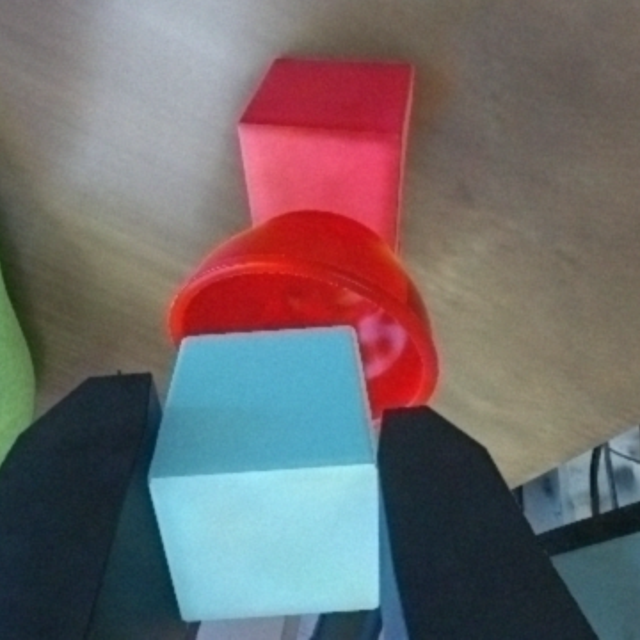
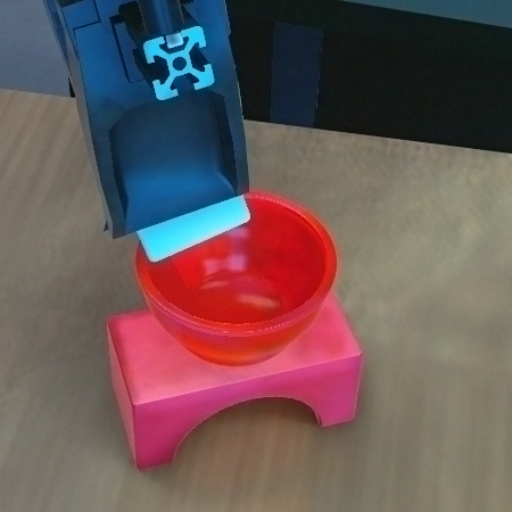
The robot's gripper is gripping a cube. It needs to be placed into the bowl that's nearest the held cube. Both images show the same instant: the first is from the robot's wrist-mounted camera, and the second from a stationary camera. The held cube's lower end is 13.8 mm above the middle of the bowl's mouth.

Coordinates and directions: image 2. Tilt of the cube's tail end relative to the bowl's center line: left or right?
Left

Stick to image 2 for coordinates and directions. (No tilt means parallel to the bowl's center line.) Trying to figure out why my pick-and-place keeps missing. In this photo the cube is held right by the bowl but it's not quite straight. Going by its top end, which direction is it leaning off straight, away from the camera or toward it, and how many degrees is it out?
Away from the camera, 10.6°

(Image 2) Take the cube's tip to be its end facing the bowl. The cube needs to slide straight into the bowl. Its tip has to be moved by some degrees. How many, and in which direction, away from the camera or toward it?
10.6 degrees, away from the camera.

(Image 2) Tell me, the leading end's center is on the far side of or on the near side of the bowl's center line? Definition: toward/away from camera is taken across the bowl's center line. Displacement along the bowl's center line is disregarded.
Near side

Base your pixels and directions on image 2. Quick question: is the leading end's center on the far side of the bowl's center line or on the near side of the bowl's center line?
Near side
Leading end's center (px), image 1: [275, 395]
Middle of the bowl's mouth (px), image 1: [297, 360]
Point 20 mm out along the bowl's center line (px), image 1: [266, 473]
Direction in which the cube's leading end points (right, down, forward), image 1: [-0.03, -0.42, 0.91]
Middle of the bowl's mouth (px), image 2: [236, 255]
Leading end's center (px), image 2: [190, 219]
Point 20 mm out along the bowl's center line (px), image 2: [238, 192]
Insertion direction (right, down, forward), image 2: [-0.04, 0.70, 0.72]
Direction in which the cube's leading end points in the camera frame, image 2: [0.29, 0.77, 0.56]
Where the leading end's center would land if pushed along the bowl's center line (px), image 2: [190, 262]
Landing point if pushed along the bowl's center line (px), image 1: [297, 320]

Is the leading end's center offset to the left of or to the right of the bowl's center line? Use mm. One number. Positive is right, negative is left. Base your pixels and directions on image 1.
-1.8
